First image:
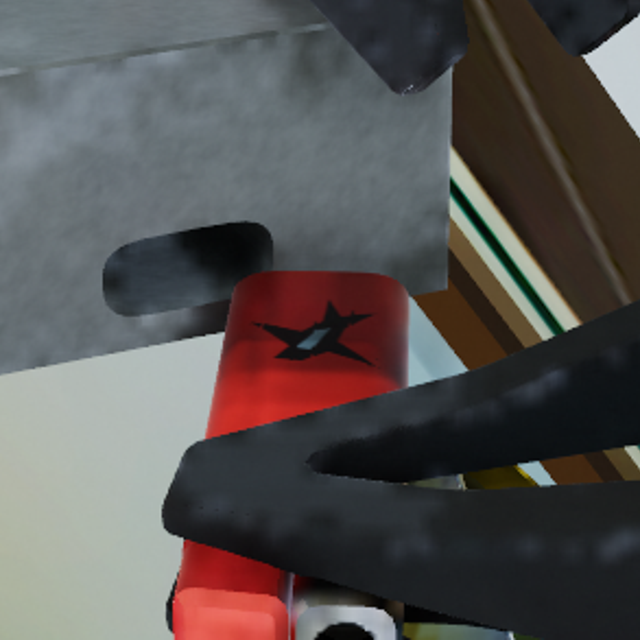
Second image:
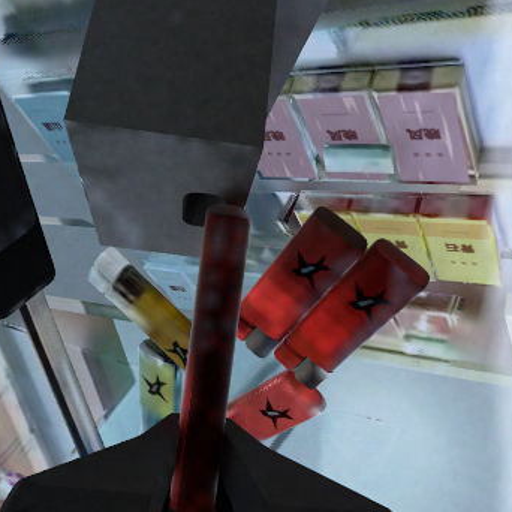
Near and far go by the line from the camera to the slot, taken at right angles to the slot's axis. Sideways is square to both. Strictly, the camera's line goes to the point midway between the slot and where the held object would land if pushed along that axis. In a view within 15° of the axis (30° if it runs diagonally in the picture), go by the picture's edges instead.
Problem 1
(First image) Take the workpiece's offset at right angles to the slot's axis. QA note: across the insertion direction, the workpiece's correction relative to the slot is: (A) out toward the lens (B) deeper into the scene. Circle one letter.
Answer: A
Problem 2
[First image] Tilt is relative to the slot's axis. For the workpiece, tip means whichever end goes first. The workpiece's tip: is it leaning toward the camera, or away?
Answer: away
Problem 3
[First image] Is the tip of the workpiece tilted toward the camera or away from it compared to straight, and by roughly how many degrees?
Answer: Away from the camera, 19°
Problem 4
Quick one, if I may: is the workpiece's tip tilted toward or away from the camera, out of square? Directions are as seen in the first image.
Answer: Away
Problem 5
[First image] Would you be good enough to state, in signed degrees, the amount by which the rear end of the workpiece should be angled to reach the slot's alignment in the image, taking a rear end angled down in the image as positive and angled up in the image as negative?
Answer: -21°
